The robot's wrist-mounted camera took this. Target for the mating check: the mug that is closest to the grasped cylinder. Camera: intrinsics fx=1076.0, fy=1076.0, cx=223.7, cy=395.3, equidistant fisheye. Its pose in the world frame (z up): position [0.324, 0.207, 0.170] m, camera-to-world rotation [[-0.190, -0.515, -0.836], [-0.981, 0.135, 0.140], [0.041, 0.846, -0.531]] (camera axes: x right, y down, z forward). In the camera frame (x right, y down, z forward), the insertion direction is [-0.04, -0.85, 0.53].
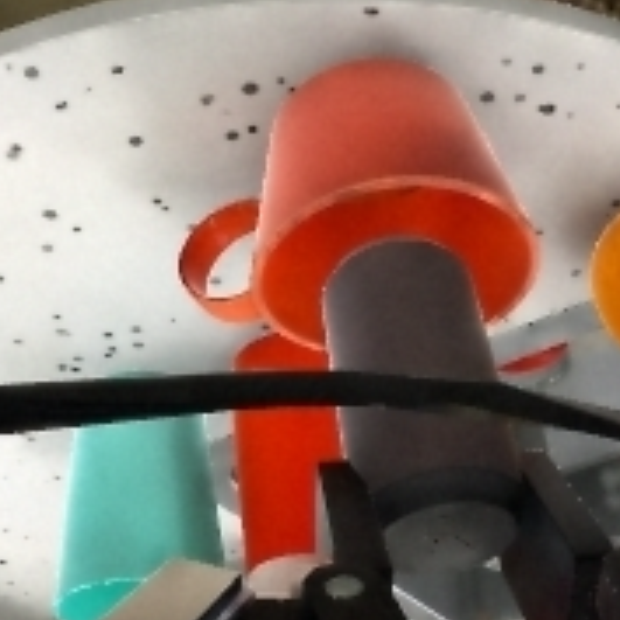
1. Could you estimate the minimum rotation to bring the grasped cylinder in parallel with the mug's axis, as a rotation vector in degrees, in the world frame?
[-1, -6, 0]
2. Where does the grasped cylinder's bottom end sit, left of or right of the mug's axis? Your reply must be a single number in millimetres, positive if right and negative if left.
-1
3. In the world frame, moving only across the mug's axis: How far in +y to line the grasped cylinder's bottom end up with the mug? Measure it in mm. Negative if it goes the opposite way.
-1
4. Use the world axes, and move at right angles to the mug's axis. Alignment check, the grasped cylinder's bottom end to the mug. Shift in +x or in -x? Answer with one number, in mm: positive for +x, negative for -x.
-14
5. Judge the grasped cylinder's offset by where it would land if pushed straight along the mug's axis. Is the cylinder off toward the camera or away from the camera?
toward the camera
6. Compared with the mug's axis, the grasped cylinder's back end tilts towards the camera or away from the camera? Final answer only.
Towards
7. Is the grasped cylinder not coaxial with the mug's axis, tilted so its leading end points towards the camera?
No
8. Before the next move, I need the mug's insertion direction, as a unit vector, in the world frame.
[0.00, 0.00, -1.00]
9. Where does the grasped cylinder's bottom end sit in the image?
(394, 280)
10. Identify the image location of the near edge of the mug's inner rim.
(381, 187)
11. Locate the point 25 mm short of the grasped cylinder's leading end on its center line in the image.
(416, 389)
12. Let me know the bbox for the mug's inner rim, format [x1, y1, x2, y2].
[261, 185, 528, 353]
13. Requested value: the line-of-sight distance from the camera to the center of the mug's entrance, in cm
21.4 cm
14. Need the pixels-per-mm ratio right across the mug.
5.0
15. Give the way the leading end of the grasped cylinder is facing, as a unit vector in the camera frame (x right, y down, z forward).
[-0.05, -0.79, 0.61]
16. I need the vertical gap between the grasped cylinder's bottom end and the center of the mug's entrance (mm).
11
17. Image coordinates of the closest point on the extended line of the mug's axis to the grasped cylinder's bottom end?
(404, 324)
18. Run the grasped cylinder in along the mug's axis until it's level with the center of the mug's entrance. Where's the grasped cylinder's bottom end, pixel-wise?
(386, 233)
